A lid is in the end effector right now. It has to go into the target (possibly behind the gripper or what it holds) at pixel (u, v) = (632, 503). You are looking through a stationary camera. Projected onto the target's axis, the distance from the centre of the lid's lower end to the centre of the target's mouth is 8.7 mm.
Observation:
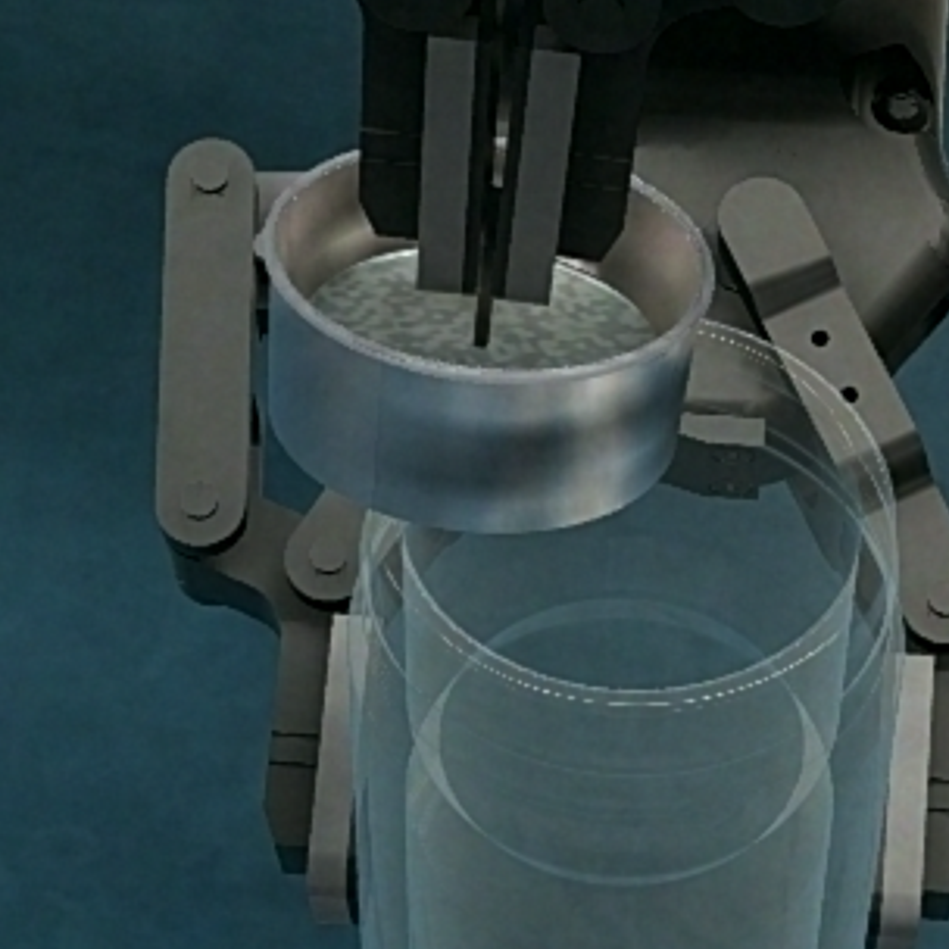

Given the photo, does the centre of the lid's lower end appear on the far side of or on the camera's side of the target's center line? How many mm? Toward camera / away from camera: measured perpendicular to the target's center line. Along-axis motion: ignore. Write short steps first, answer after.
Leading end at [473, 413], target at [632, 503]
Gap along the axis ≈ 8.7 mm
Pushed straight in, it lands at [473, 463]
Its miss has a component of 37.2 px away from the camera
Scale that way ≈ 6.51 px/mm
Offset = 37.2 / 6.51 = 5.7 mm
Answer: far side, 5.7 mm
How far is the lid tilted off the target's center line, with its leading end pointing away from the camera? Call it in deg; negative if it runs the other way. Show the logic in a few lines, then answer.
If it were straight, the lid would be seen about 42° from end-on
It's seen about 56° from end-on
Its upper end leans 56 - 42 = 14° away from the camera, so its leading end points towards the camera
Answer: -14
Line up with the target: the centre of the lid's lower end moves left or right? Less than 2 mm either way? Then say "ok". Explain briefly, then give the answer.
Leading end at [473, 413], target at [632, 503]
Gap along the axis ≈ 8.7 mm
Pushed straight in, it lands at [473, 463]
Its miss has a component of 159.1 px left
Scale that way ≈ 8.58 px/mm
Offset = 159.1 / 8.58 = 18.5 mm
Answer: right
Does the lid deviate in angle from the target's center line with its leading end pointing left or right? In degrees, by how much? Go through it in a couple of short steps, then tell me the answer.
Leading end at [473, 413]
30 mm back along its center line: [496, 188]
If it were straight, that would be at [473, 229]
The difference has a component of 21.4 px right
At about 9.1 px/mm, that's 21.4 / 9.1 = 2.4 mm
Its upper end leans asin(2.4 / 30) = 5° that way, so its leading end points left
Answer: left, 5°
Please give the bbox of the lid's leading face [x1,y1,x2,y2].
[267, 302, 678, 533]
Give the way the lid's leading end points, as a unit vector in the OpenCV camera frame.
[-0.11, 0.77, 0.62]
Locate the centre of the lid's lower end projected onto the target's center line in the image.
[634, 454]
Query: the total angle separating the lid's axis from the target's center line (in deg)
15°
